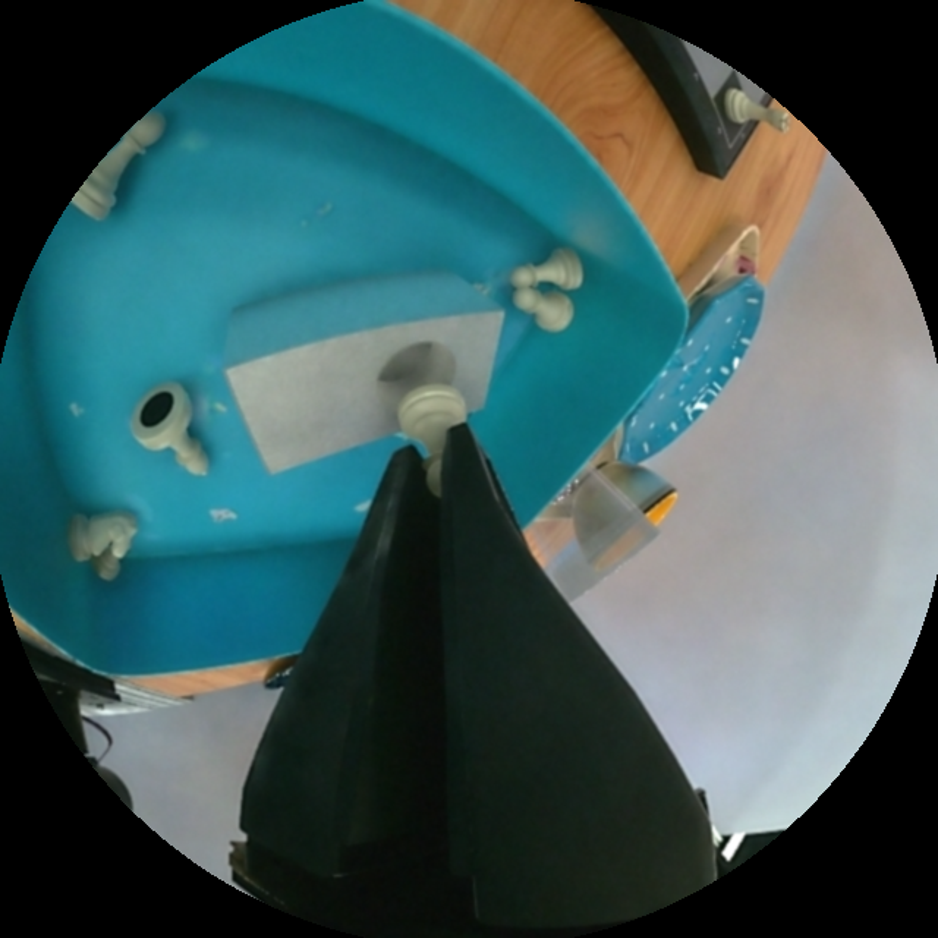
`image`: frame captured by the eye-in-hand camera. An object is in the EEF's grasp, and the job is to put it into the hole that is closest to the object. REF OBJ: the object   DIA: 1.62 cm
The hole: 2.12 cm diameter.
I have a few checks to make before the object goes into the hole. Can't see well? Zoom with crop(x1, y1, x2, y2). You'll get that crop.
crop(320, 280, 510, 470)
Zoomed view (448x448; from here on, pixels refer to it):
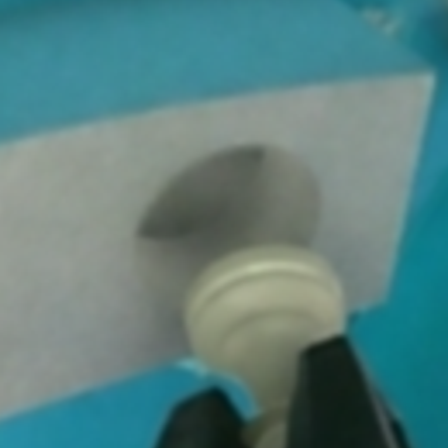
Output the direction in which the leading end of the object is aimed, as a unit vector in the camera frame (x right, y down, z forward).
[-0.22, -0.84, 0.50]
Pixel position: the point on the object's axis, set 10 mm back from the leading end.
(278, 375)
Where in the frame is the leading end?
(262, 299)
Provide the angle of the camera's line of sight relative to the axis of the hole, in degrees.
43
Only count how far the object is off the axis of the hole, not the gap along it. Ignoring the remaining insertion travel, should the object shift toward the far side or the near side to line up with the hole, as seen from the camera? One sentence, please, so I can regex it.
It should shift toward the near side.
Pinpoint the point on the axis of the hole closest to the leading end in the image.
(253, 264)
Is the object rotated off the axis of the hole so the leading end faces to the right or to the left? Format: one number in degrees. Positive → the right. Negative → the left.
17
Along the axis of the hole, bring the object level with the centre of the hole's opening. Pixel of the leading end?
(240, 268)
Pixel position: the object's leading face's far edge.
(290, 341)
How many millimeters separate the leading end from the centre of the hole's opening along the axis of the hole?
5.6 mm
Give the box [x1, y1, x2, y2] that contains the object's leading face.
[184, 242, 338, 349]
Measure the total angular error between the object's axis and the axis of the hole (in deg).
17
